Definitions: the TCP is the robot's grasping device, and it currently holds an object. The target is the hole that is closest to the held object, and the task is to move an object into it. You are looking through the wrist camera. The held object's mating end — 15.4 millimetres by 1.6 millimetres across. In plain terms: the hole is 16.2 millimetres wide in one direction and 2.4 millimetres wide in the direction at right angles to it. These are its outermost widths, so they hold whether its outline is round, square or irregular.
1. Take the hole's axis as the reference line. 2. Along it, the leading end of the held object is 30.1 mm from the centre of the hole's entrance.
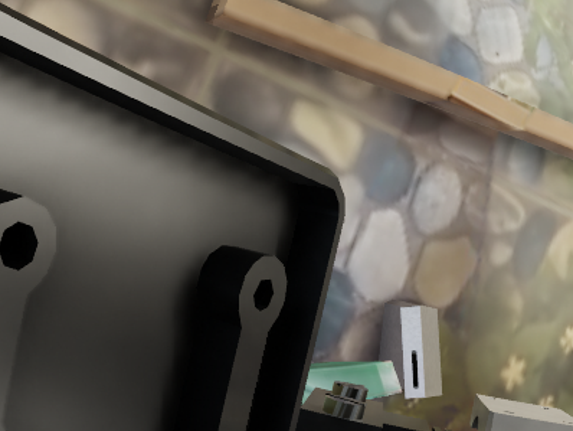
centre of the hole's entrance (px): (415, 369)
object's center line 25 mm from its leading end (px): (371, 379)
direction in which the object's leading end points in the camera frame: [0.45, 0.27, 0.85]
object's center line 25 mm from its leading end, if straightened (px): (375, 377)
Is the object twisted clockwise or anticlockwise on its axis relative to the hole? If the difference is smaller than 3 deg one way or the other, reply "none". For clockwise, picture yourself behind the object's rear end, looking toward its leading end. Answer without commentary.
anticlockwise
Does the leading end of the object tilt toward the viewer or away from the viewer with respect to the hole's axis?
toward
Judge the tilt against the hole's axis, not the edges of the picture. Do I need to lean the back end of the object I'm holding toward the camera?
Yes.
